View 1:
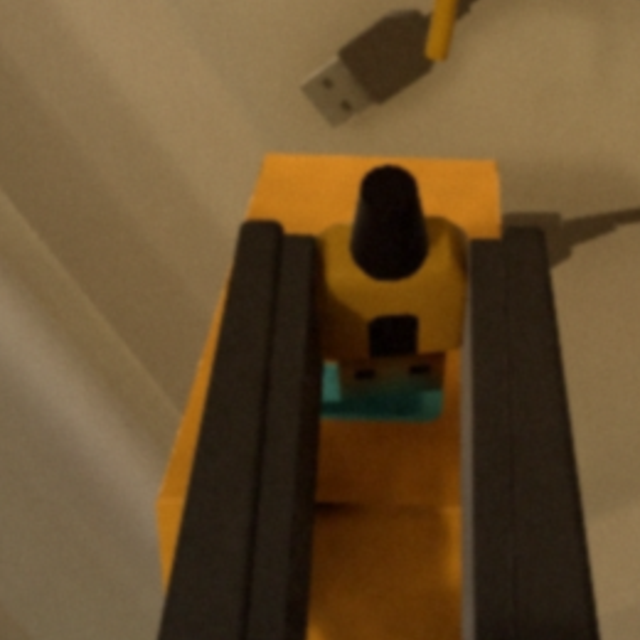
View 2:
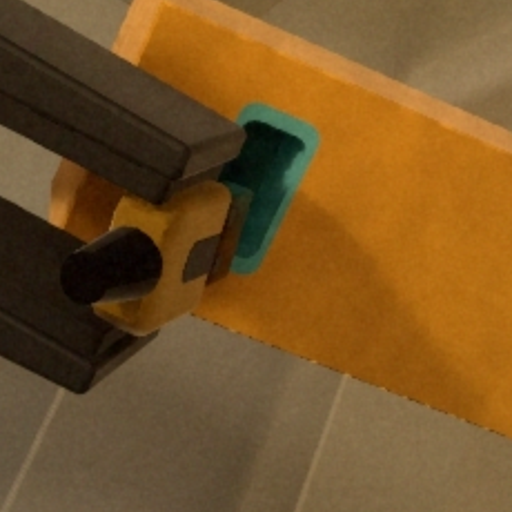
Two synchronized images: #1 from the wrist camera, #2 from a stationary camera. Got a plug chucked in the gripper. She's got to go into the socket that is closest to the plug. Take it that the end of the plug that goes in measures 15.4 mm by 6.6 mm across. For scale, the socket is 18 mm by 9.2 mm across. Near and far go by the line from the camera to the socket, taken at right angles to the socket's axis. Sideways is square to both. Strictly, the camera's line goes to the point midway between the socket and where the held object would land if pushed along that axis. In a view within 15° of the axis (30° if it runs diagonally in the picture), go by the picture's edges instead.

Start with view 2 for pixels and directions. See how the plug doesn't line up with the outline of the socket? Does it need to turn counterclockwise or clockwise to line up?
clockwise

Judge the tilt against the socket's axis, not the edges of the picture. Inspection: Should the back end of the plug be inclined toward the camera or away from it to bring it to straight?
The back end should be inclined 23° away from the camera.

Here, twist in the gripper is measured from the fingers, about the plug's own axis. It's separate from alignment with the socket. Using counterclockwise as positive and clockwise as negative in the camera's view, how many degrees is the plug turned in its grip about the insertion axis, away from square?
+7°

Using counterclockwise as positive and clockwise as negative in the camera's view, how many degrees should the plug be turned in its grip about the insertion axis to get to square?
-7°

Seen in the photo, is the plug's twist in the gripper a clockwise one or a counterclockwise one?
It's a counterclockwise twist.

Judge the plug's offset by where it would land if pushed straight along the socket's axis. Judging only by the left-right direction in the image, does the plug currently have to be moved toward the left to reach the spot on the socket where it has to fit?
No

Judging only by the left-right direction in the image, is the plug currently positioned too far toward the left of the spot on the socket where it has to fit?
Yes

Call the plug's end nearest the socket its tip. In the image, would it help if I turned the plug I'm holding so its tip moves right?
No

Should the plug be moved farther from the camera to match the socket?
No
